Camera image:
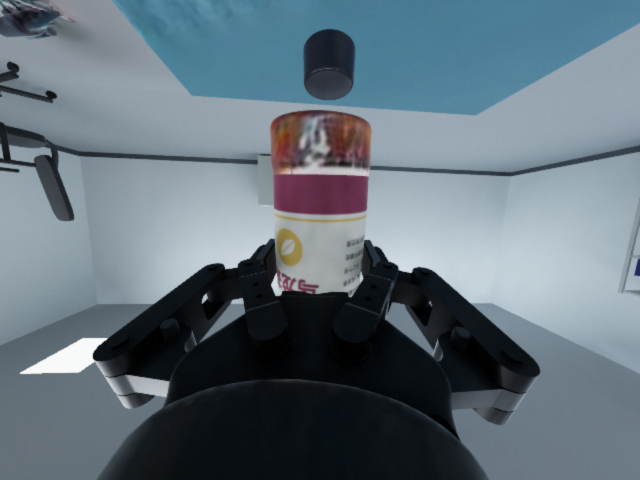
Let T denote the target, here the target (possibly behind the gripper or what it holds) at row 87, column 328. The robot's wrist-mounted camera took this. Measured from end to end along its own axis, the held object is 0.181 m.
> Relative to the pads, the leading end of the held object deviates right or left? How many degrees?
1° right
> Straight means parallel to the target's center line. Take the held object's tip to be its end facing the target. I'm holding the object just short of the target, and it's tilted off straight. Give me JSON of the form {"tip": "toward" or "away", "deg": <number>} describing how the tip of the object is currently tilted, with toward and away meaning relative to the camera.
{"tip": "toward", "deg": 10}
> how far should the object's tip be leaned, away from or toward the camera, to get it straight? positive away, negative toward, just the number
+10°
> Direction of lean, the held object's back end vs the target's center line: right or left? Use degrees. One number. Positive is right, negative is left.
1
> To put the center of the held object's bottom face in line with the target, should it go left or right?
Right
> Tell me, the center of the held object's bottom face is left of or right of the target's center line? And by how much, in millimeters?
4 mm left
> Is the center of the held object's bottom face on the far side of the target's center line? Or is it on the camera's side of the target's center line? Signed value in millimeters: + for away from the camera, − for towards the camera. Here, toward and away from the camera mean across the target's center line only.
2
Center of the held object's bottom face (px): (320, 124)
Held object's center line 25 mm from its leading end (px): (320, 166)
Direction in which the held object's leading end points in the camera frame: [0.02, -0.96, -0.29]
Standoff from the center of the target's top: 20 mm
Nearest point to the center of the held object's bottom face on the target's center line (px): (327, 122)
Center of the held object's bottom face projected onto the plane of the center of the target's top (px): (321, 88)
